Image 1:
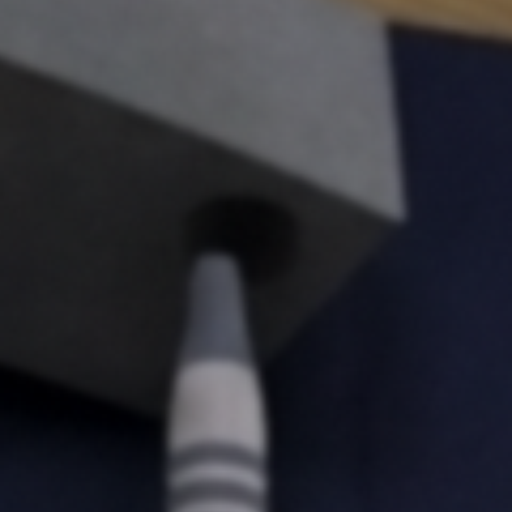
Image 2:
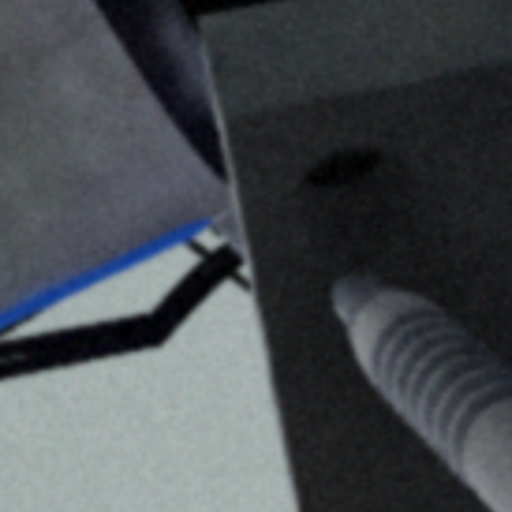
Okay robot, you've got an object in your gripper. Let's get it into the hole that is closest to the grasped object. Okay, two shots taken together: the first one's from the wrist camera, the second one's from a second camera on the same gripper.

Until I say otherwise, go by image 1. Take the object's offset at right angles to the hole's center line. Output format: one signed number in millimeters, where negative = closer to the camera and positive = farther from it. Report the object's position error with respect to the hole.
-5
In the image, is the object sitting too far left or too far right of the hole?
Left
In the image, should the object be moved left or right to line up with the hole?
Right
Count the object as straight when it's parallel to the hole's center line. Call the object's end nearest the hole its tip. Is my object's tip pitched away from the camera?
No.
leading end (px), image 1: [215, 260]
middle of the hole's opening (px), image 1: [240, 241]
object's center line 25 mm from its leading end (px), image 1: [216, 472]
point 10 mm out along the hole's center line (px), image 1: [241, 307]
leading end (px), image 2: [351, 292]
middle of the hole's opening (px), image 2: [361, 214]
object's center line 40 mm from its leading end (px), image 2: [475, 412]
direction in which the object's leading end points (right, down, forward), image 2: [-0.27, -0.12, 0.95]
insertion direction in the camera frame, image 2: [-0.14, -0.25, 0.96]
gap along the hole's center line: 0.008 m
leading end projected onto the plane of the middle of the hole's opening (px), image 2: [342, 263]
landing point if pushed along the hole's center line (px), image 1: [215, 209]
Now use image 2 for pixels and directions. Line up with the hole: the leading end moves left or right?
right
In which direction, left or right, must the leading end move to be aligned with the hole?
right
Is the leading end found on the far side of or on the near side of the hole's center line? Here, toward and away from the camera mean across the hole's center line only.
far side
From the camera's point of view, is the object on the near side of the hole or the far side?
The far side.
